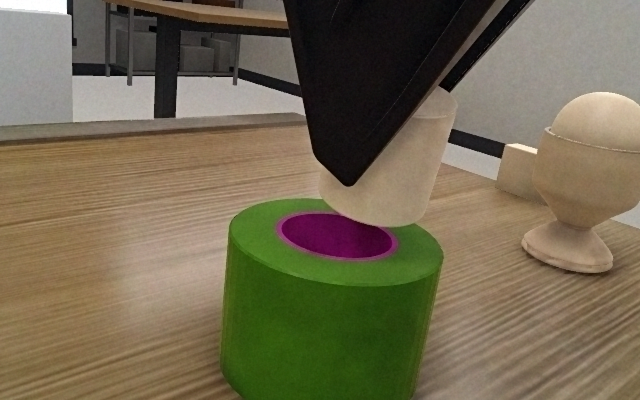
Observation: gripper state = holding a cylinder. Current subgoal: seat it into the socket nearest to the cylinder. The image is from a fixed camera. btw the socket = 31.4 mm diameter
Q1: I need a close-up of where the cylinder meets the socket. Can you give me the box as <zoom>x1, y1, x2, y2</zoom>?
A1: <zoom>240, 90, 490, 340</zoom>
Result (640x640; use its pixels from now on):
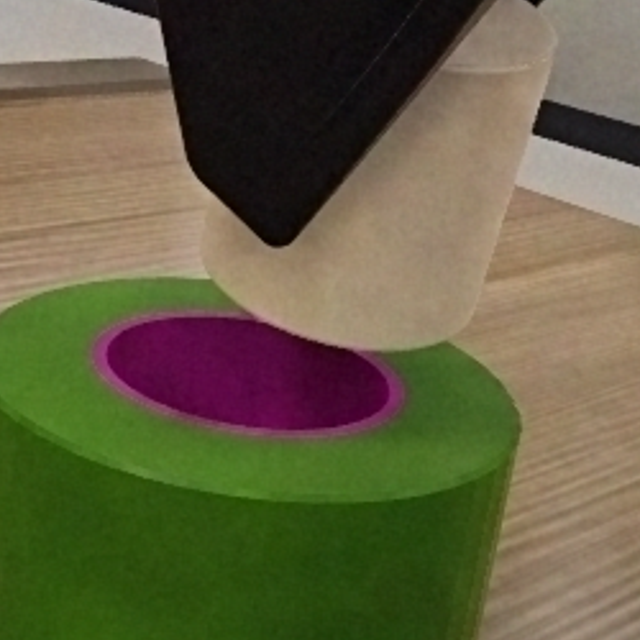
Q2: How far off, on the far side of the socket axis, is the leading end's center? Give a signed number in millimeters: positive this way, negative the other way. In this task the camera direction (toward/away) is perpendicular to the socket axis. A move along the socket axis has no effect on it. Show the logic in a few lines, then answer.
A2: Leading end at [336, 272], socket at [247, 368]
Gap along the axis ≈ 13.1 mm
Pushed straight in, it lands at [318, 387]
Its miss has a component of 8.3 px towards the camera
Scale that way ≈ 3.44 px/mm
Offset = 8.3 / 3.44 = 2.4 mm
So: -2.4
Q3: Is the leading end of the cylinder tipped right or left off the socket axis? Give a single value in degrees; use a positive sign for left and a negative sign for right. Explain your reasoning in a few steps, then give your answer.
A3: Leading end at [336, 272]
10 mm back along its center line: [357, 189]
If it were straight, that would be at [351, 180]
The difference has a component of 7.3 px right
At about 9.86 px/mm, that's 7.3 / 9.86 = 0.7 mm
Its tail end leans asin(0.7 / 10) = 4° that way, so its leading end points left
So: 4
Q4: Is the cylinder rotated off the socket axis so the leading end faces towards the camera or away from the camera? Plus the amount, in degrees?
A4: 12° away
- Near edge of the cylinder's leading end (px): [325, 348]
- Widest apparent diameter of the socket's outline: 285 px
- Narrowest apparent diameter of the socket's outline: 105 px
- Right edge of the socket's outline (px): [390, 390]
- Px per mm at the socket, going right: 9.2
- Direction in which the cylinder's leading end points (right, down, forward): [-0.17, 0.84, 0.52]
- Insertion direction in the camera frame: [-0.12, 0.94, 0.32]
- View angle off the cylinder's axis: 60°
